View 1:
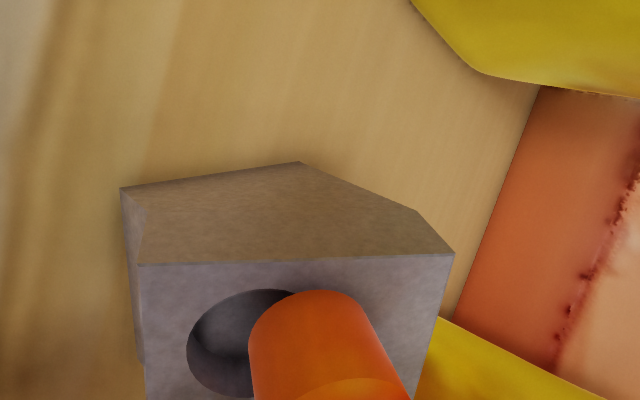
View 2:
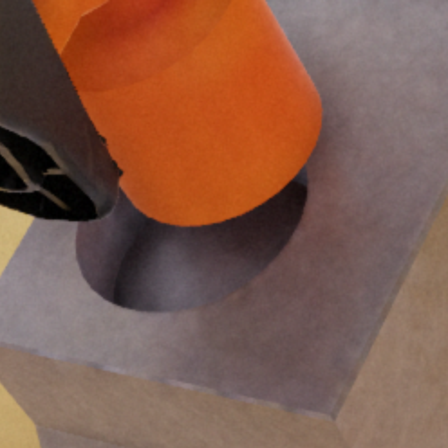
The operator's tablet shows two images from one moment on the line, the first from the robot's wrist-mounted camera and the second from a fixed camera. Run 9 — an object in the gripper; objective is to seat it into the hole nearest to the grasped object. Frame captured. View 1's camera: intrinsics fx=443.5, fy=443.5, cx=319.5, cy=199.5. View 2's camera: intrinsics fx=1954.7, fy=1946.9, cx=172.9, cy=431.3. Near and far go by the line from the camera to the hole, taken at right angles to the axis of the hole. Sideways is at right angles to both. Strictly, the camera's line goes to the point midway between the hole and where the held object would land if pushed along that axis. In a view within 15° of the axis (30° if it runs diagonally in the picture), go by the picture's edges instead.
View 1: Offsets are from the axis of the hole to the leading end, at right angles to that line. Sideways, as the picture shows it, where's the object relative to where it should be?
Too far right
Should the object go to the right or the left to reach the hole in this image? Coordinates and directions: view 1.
The left
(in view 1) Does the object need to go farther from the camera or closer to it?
Closer to the camera, by 1.9 mm.
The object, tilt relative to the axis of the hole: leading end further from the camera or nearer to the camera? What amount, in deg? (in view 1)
0°
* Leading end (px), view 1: [309, 339]
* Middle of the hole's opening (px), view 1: [258, 346]
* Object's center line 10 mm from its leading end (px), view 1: [318, 367]
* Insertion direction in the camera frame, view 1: [-0.23, -0.44, 0.87]
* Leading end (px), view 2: [219, 139]
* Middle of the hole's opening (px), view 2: [189, 211]
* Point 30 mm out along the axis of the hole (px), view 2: [107, 79]
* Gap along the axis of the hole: 0.3 mm
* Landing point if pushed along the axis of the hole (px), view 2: [220, 140]
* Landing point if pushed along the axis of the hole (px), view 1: [309, 338]
